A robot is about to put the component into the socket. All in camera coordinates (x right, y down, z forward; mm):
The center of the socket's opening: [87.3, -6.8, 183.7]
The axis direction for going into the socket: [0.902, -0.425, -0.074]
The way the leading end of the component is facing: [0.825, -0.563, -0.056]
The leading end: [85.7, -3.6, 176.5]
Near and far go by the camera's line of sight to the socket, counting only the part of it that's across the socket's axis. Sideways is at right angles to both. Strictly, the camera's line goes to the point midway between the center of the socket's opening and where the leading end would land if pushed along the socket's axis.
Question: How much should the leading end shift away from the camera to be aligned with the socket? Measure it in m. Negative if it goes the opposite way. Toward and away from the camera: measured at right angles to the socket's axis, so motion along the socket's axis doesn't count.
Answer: 0.0069
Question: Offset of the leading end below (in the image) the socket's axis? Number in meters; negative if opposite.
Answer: 0.0034
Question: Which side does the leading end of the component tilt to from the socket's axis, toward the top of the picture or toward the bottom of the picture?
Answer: up
